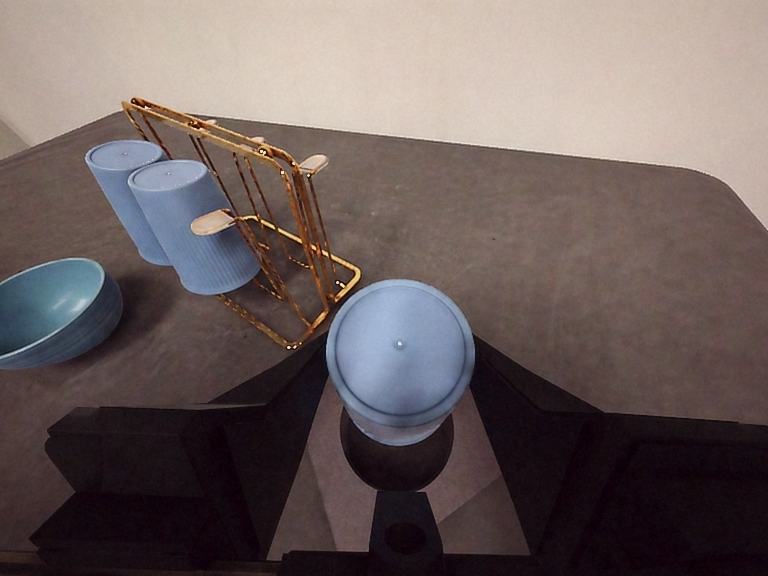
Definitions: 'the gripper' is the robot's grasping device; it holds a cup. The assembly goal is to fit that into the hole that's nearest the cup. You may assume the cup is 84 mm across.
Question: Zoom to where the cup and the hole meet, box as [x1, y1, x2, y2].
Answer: [190, 150, 560, 520]
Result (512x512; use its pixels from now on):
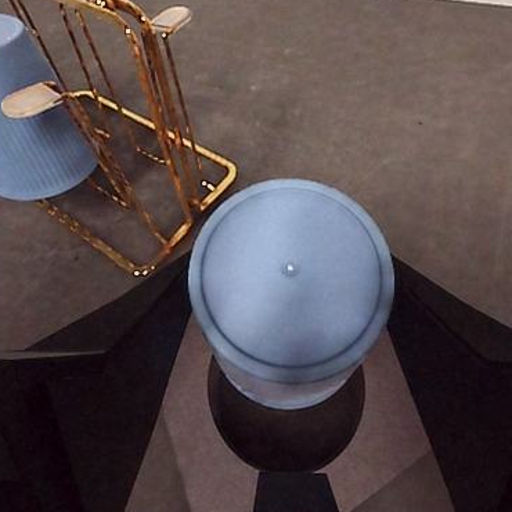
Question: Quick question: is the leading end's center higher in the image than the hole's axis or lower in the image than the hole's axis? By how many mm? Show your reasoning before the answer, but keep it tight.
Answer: Leading end at [286, 318], hole at [285, 375]
Gap along the axis ≈ 16.9 mm
Pushed straight in, it lands at [285, 328]
Its miss has a component of 47.8 px toward the top of the picture
Scale that way ≈ 1.9 px/mm
Offset = 47.8 / 1.9 = 25.2 mm
Final answer: Higher, 25.2 mm
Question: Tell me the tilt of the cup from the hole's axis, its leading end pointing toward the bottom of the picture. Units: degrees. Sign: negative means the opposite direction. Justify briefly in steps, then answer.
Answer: Leading end at [286, 318]
50 mm back along its center line: [287, 303]
If it were straight, that would be at [288, 282]
The difference has a component of 20.3 px toward the bottom of the picture
At about 2.27 px/mm, that's 20.3 / 2.27 = 8.9 mm
Its upper end leans asin(8.9 / 50) = 10° that way, so its leading end points toward the top of the picture
Final answer: -10
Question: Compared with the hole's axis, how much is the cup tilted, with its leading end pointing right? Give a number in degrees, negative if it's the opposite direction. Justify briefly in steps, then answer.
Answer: Leading end at [286, 318]
50 mm back along its center line: [287, 303]
If it were straight, that would be at [288, 282]
The difference has a component of 2.1 px left
At about 2.34 px/mm, that's 2.1 / 2.34 = 0.9 mm
Its upper end leans asin(0.9 / 50) = 1° that way, so its leading end points right
Final answer: 1
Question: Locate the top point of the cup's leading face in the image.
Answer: [284, 245]
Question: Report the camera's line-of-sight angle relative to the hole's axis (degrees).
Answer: 10°
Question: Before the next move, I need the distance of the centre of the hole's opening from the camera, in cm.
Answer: 21.6 cm
